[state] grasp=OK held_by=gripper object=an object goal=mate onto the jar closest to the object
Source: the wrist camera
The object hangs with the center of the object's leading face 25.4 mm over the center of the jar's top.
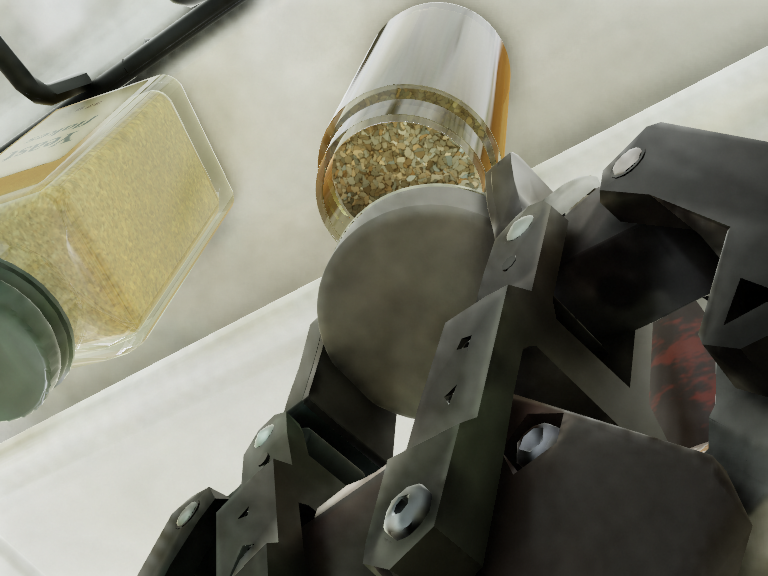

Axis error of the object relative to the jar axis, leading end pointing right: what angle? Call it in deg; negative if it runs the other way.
2
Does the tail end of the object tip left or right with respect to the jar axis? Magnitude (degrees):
Left, 2 deg
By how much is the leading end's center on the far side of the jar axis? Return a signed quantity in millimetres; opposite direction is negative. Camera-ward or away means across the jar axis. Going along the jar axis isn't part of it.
5
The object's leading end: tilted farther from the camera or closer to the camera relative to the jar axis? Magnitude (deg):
Farther, 9 deg
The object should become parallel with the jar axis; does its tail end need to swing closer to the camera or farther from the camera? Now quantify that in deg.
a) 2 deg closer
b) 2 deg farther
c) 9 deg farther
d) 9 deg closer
c
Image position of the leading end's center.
(439, 292)
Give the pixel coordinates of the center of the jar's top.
(401, 198)
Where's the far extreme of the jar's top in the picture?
(386, 272)
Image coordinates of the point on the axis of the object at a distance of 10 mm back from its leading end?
(434, 313)
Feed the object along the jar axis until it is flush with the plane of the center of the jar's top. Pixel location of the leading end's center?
(450, 231)
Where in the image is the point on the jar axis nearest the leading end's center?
(385, 256)
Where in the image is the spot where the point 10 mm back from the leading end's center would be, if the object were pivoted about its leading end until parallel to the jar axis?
(435, 320)
